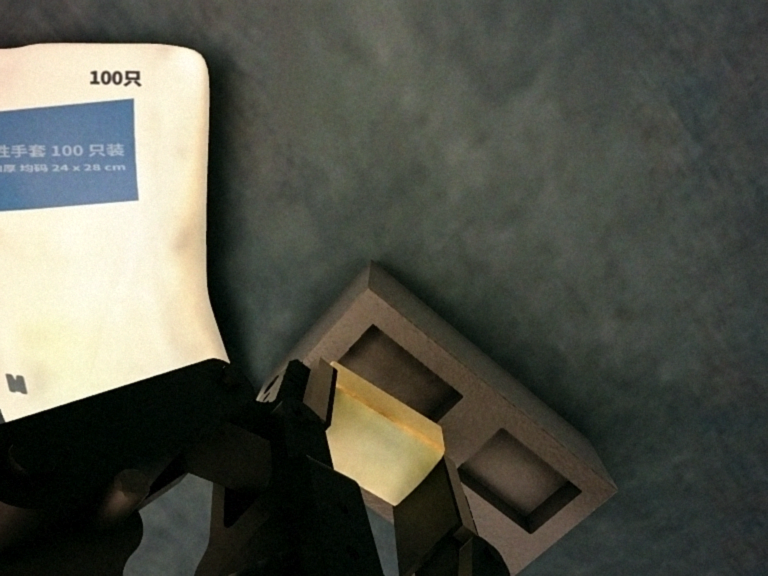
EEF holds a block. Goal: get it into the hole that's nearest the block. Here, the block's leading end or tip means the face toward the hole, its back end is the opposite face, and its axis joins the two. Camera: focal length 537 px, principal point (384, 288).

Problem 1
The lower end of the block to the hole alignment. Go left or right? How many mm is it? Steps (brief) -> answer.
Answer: Leading end at (366, 419), hole at (393, 387)
Gap along the axis ≈ 22.5 mm
Pushed straight in, it lands at (369, 385)
Its miss has a component of 24.0 px left
Scale that way ≈ 2.77 px/mm
Offset = 24.0 / 2.77 = 8.7 mm
=> 8.7 mm right
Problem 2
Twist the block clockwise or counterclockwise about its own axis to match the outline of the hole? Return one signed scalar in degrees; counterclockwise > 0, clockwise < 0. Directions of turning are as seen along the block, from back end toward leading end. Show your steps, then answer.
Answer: Across its leading end, its midline runs from (312, 387) to (418, 451)
Matched to the hole, that would run from (317, 382) to (414, 456)
So it's rolled about 7° counterclockwise
=> -7
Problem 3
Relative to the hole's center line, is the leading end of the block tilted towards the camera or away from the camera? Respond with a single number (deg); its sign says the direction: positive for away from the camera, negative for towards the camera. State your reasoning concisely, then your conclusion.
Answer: If it were straight, the block would be seen about 32° from end-on
It's seen about 31° from end-on
Its back end leans 32 - 31 = 1° towards the camera, so its leading end points away from the camera
=> 1
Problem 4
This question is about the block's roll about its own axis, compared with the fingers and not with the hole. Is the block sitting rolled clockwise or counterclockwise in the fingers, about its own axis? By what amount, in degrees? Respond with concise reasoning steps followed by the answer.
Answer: Across its leading end, its midline runs from (312, 387) to (418, 451)
Square in the fingers, that would run from (317, 381) to (414, 456)
So it's rolled about 7° counterclockwise
=> 7° counterclockwise
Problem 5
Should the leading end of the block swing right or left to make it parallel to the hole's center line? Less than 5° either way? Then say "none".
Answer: none
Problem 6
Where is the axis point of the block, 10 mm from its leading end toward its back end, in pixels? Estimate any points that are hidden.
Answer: (365, 437)
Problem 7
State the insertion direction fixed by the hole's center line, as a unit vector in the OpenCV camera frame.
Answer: [0.02, -0.32, 0.95]
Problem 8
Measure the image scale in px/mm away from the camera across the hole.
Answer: 2.5
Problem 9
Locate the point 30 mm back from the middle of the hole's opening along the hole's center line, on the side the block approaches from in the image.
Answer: (393, 434)
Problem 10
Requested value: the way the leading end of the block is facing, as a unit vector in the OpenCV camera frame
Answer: [0.02, -0.30, 0.95]
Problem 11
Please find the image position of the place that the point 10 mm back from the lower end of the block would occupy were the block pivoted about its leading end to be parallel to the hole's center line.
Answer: (365, 438)
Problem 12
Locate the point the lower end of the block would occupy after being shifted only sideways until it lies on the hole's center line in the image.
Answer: (393, 421)
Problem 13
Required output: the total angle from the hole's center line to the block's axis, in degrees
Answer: 1
